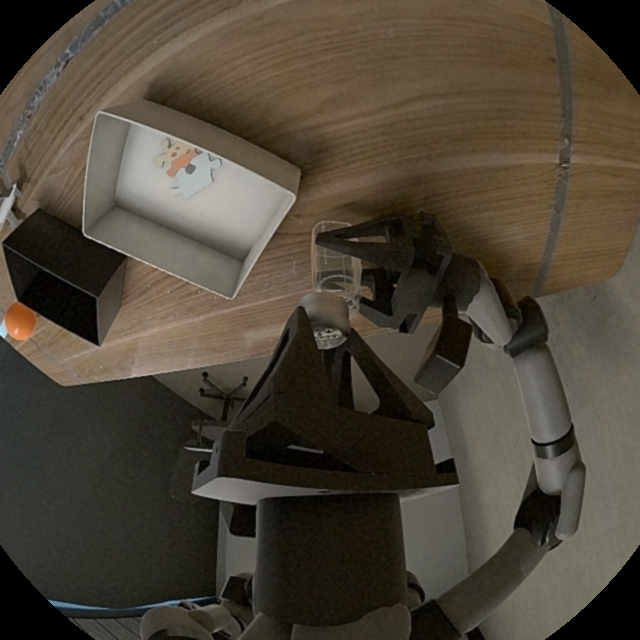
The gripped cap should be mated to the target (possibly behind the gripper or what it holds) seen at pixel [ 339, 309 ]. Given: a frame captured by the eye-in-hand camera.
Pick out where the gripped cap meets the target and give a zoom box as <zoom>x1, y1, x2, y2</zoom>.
<zoom>230, 200, 390, 360</zoom>
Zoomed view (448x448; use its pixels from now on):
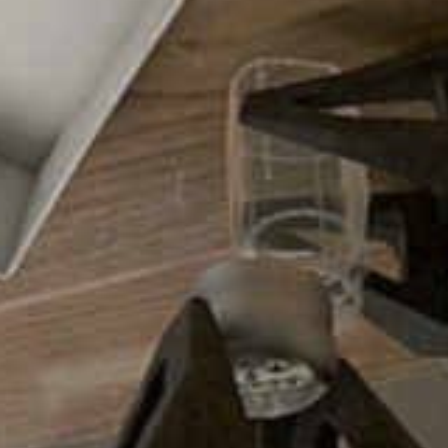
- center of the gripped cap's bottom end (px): (259, 307)
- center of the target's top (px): (305, 305)
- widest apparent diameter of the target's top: 114 px
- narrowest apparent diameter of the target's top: 78 px
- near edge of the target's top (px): (304, 263)
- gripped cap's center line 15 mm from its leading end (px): (256, 361)
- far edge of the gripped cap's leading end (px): (263, 352)
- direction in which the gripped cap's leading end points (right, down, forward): [0.04, -0.79, 0.62]
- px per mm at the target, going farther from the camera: 2.6
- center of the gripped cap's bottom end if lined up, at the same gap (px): (309, 359)

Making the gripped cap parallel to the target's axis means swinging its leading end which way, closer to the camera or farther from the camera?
farther

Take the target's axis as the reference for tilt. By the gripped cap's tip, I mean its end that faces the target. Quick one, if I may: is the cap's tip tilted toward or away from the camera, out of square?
Toward

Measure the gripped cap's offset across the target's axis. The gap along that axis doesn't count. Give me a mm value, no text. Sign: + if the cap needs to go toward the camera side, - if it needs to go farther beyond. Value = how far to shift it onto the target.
-19.4
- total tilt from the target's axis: 4°
